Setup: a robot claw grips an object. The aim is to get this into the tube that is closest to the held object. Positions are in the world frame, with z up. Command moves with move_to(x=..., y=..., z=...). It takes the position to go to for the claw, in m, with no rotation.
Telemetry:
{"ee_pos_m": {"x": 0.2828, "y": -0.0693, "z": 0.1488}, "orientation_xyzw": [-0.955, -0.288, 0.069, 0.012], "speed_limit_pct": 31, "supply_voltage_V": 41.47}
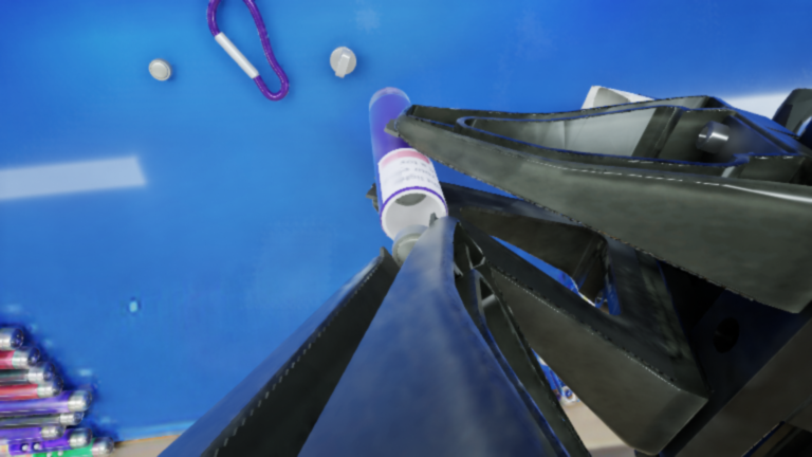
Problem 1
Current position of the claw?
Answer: {"x": 0.2828, "y": -0.0693, "z": 0.1488}
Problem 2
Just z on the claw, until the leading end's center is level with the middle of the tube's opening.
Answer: move_to(x=0.2828, y=-0.0693, z=0.1423)
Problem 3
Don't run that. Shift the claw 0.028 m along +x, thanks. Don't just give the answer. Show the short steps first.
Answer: Now at {"x": 0.2828, "y": -0.0693, "z": 0.1488}
Move by {"x": 0.0280, "y": 0.0000, "z": 0.0000}
x: 0.2828 + 0.0280 = 0.3108
y: -0.0693 + 0.0000 = -0.0693
z: 0.1488 + 0.0000 = 0.1488
Answer: move_to(x=0.3108, y=-0.0693, z=0.1488)
